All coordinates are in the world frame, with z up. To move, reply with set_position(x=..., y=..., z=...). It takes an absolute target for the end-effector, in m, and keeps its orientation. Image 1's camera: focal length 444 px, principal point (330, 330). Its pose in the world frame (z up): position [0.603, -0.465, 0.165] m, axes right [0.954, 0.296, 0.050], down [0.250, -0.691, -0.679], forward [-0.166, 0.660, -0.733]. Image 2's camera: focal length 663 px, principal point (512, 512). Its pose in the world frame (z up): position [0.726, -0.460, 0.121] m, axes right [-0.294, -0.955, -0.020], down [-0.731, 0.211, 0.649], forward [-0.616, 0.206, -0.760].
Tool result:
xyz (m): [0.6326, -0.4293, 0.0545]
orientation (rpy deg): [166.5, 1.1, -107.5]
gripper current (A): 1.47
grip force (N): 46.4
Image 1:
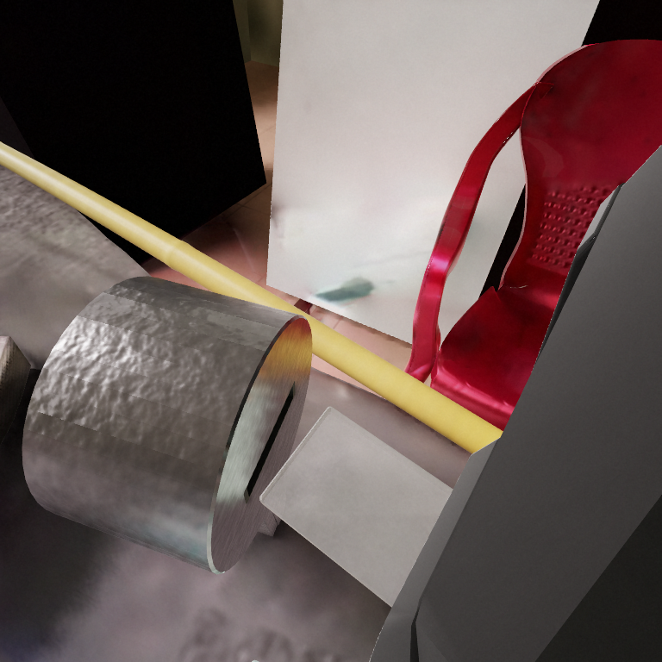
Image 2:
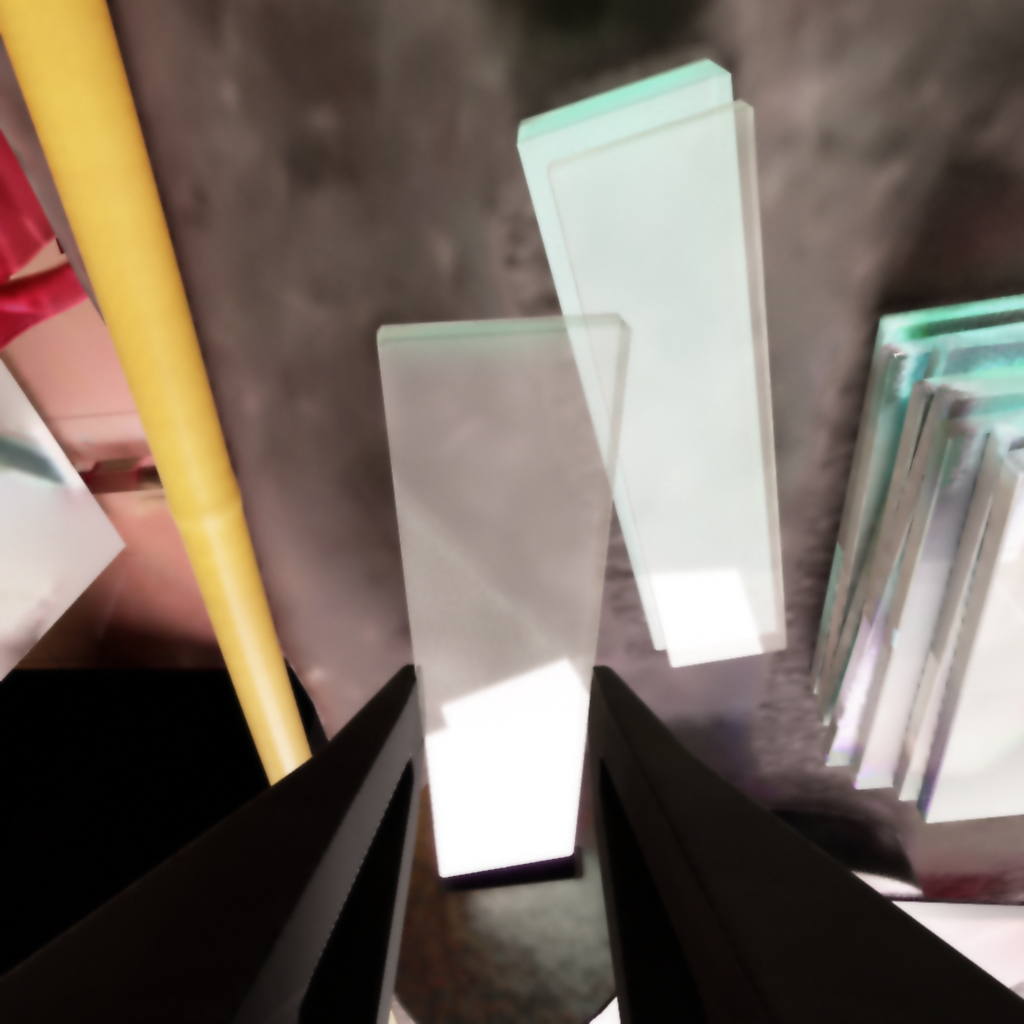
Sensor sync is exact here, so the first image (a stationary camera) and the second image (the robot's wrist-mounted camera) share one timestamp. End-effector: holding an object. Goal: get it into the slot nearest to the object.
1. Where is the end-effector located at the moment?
[0.6326, -0.4293, 0.0545]

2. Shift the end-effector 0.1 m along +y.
set_position(x=0.6326, y=-0.3293, z=0.0545)

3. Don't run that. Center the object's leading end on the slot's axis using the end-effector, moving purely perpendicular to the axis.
set_position(x=0.6326, y=-0.4277, z=0.0547)
